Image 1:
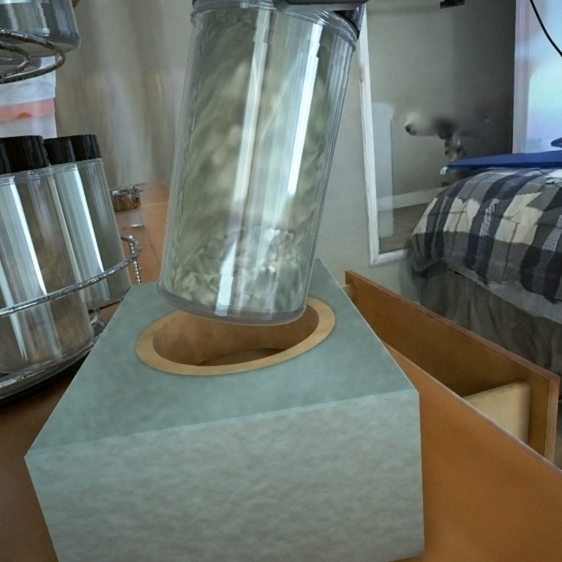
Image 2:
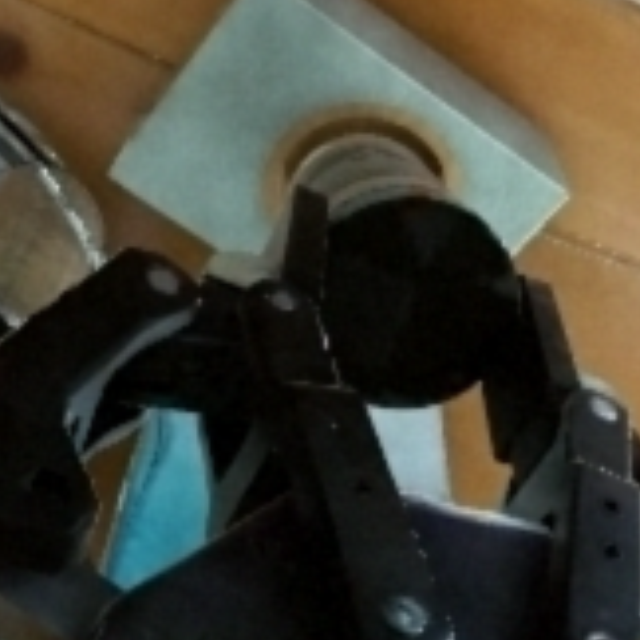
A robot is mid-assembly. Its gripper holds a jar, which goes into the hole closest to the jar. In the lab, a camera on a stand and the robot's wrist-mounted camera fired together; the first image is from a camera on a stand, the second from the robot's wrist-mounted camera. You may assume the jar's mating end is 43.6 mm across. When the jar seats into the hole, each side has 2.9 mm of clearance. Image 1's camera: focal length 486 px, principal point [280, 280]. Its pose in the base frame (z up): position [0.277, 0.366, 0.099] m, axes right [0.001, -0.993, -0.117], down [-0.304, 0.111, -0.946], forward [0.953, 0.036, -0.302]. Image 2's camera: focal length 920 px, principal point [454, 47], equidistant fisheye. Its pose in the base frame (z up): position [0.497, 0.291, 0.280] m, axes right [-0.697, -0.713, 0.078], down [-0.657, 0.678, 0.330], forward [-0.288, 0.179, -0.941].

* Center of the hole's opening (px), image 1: [236, 326]
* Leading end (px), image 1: [231, 304]
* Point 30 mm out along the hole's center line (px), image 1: [221, 227]
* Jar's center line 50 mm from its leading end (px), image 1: [259, 129]
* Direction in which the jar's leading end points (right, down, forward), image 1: [-0.17, 0.97, 0.19]
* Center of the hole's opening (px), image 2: [362, 194]
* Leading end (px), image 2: [360, 207]
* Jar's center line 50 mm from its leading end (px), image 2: [383, 254]
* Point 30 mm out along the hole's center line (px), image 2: [360, 248]
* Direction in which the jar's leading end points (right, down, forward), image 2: [-0.20, -0.05, 0.98]
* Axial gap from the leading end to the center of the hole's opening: 7.1 mm
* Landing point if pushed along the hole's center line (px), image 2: [361, 195]
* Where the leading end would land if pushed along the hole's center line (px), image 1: [234, 326]
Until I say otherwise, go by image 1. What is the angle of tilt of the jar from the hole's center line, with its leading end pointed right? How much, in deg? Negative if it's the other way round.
-17
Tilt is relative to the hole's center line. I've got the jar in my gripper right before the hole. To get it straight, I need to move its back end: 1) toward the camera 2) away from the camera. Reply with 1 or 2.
1
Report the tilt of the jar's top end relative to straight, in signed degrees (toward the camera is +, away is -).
-4°
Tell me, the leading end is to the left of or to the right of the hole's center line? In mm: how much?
Left, 0.6 mm
